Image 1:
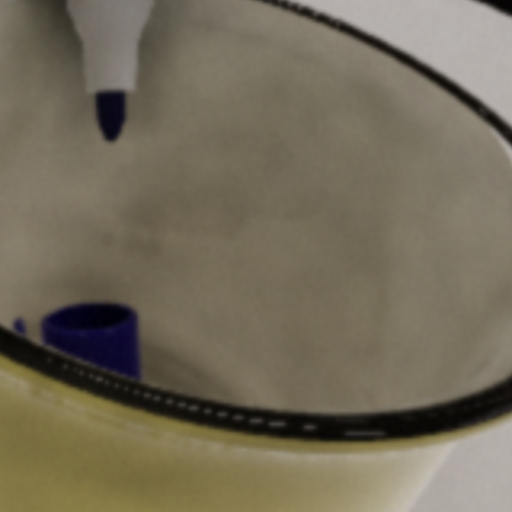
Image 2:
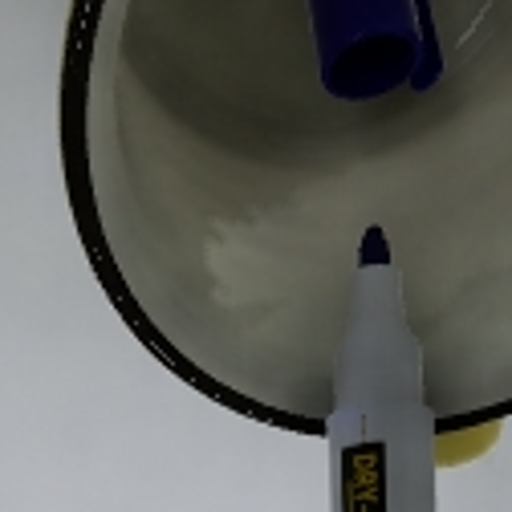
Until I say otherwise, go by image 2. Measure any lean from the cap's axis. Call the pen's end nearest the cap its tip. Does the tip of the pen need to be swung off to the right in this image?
No.

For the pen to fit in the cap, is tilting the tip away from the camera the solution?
Yes

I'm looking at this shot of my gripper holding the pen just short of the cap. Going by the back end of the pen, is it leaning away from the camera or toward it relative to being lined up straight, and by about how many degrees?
Away from the camera, 3°

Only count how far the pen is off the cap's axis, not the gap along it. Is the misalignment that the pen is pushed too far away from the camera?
No

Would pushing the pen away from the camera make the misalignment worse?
No

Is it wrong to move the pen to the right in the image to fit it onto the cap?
No

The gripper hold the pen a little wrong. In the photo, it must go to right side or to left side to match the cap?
Right side
